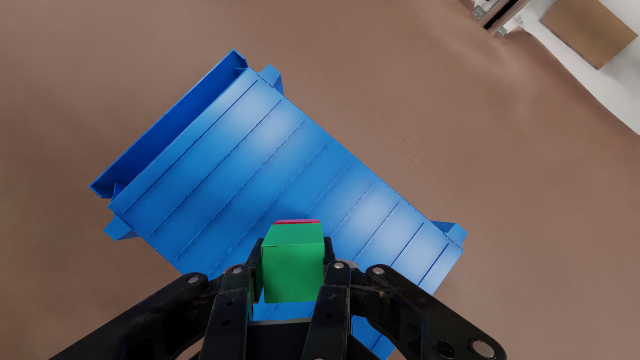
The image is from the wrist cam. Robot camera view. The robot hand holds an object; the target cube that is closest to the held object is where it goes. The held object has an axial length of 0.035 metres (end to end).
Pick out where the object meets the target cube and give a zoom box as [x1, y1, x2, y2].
[270, 180, 370, 280]
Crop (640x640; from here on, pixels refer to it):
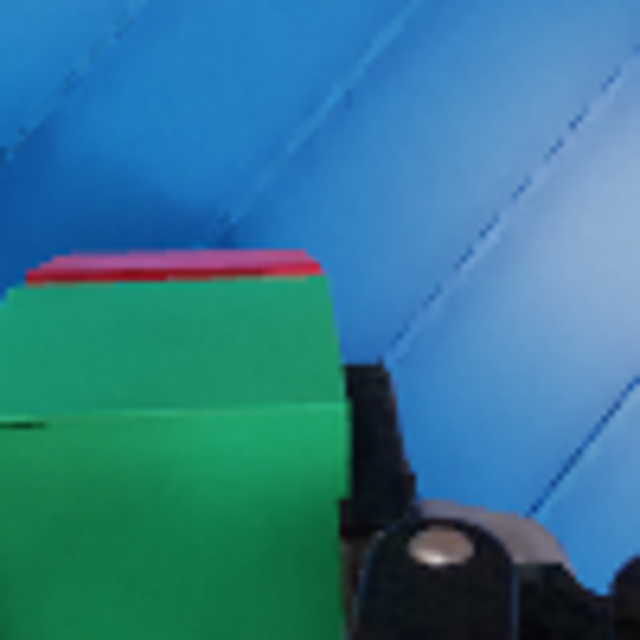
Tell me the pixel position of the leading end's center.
[175, 430]
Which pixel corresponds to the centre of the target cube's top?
[176, 420]
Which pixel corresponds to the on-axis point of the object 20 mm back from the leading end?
[164, 517]
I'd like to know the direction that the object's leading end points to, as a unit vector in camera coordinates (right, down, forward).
[-0.04, -0.14, 0.99]
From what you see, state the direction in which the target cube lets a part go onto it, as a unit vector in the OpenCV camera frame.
[-0.07, 0.12, 0.99]
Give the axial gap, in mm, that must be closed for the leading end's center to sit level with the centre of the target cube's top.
Unclear when looking along the axis: roughly 4 to 23 mm. A look from the side would settle it.
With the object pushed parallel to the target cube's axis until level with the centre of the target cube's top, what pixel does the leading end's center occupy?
[176, 419]
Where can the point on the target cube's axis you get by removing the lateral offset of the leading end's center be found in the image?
[174, 430]
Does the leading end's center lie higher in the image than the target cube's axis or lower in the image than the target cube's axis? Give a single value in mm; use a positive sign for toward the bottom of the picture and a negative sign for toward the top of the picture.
-0.1
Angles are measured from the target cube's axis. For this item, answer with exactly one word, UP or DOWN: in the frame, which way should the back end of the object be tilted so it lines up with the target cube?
UP
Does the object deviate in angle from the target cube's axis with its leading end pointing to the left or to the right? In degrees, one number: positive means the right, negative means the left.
1
